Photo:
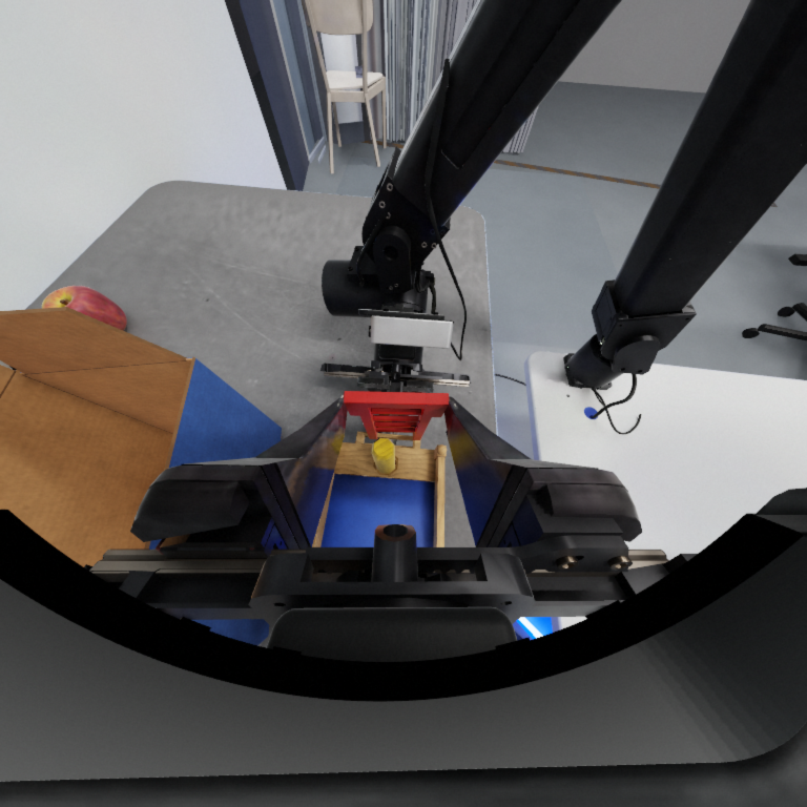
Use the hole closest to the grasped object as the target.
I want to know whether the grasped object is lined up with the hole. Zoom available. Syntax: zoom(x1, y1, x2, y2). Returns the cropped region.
zoom(350, 360, 460, 470)
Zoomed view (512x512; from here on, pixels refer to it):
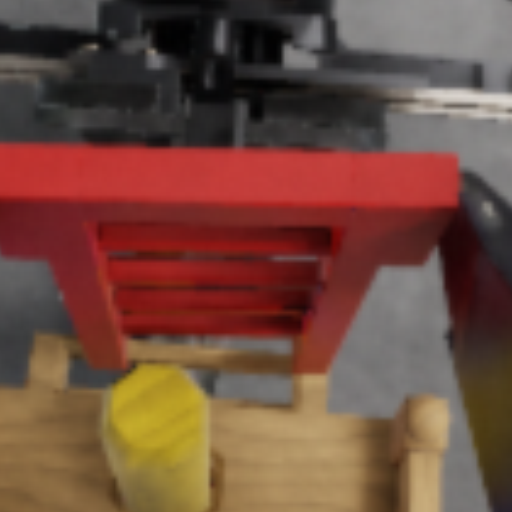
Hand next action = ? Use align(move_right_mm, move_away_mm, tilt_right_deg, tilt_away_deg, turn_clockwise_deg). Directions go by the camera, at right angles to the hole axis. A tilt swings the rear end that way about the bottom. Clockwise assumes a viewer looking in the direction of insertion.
align(-6.5, -0.5, 0, 5, 4)
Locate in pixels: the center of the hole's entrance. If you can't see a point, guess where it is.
(178,376)
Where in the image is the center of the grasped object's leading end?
(209,360)
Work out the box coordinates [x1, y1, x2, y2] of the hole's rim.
[56, 344, 299, 409]
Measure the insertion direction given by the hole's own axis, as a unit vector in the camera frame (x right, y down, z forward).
[-0.03, 0.42, 0.90]
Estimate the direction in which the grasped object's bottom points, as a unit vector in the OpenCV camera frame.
[-0.04, 0.34, 0.94]
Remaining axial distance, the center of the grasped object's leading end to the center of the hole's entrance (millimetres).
Hard to tell at this size: roughly 0 to 25 mm. A closer look would help.
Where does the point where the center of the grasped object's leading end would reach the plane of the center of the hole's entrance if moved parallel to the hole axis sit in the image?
(209,372)
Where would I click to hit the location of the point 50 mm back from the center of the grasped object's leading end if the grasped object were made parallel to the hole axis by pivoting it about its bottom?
(208,265)
